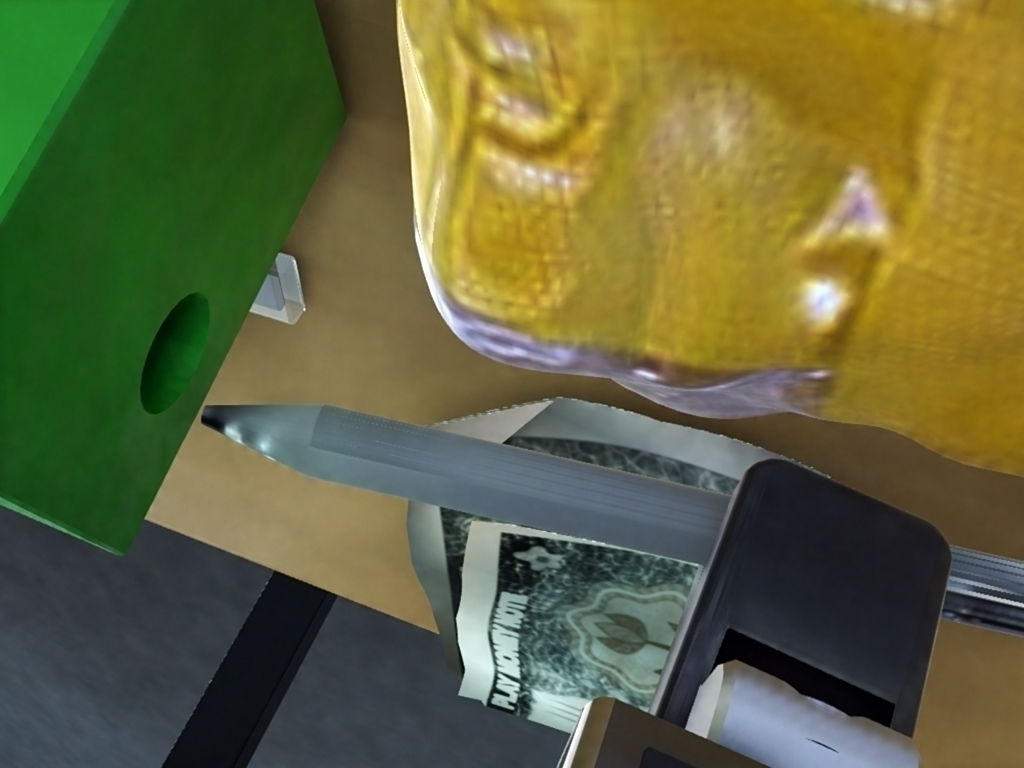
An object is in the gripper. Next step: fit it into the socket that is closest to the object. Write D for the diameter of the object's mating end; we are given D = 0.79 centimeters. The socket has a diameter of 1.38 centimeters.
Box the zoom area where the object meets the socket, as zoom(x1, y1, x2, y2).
zoom(0, 150, 540, 690)
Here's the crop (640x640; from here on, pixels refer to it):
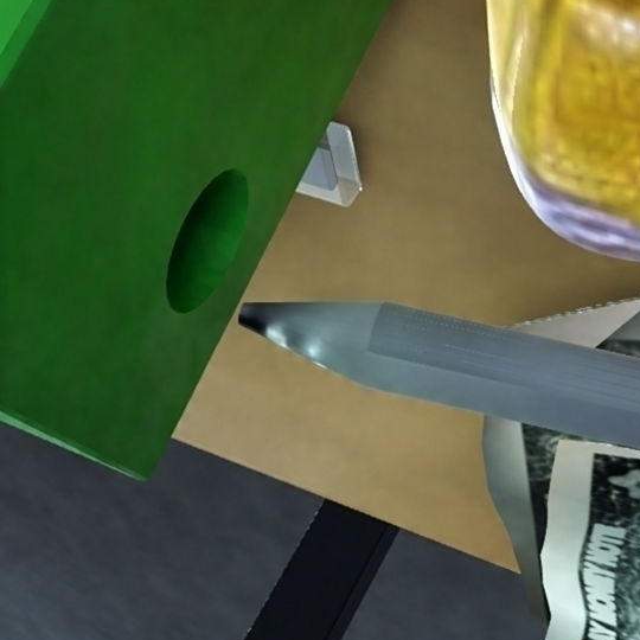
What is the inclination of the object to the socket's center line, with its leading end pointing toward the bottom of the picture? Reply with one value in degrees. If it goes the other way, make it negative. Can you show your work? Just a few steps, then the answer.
Leading end at (241, 313)
30 mm back along its center line: (577, 387)
If it were straight, that would be at (557, 443)
The difference has a component of 59.1 px toward the top of the picture
At about 11.69 px/mm, that's 59.1 / 11.69 = 5.1 mm
Its tail end leans asin(5.1 / 30) = 10° that way, so its leading end points toward the bottom of the picture
Answer: 10
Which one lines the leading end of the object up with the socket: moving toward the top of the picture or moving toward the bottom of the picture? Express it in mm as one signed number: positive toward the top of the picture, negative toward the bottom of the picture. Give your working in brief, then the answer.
Leading end at (241, 313), socket at (209, 241)
Gap along the axis ≈ 5.4 mm
Pushed straight in, it lands at (186, 291)
Its miss has a component of 54.0 px toward the bottom of the picture
Scale that way ≈ 11.43 px/mm
Offset = 54.0 / 11.43 = 4.7 mm
Answer: 4.7
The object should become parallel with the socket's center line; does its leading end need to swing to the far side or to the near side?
far side
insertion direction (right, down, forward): [-0.92, -0.36, 0.12]
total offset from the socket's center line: 4.7 mm
